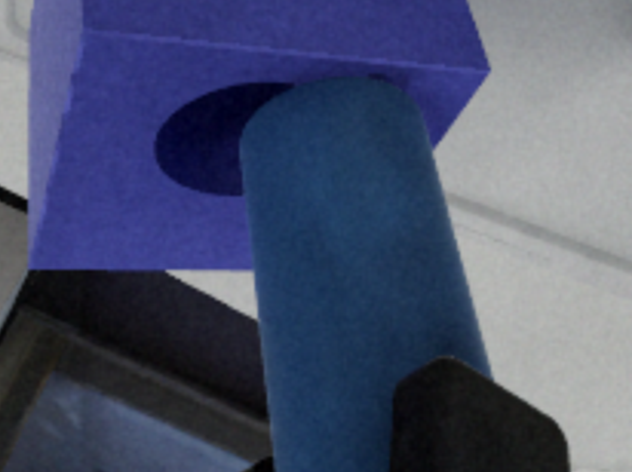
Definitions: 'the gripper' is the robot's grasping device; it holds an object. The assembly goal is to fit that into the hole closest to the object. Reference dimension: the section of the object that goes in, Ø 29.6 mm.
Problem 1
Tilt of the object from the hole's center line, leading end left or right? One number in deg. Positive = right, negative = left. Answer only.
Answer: 1

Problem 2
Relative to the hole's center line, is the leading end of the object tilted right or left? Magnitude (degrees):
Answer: 1° right

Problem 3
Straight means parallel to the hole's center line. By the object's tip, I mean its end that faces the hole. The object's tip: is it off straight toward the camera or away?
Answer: Away, by 3°.

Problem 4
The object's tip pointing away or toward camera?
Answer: away
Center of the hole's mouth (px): [252, 143]
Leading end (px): [332, 137]
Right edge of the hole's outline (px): [348, 125]
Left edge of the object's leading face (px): [239, 153]
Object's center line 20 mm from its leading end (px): [352, 243]
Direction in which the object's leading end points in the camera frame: [-0.16, -0.77, 0.62]
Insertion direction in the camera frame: [-0.18, -0.80, 0.57]
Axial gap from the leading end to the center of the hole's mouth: 2 mm
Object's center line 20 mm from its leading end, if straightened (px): [355, 247]
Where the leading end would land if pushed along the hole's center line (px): [330, 129]
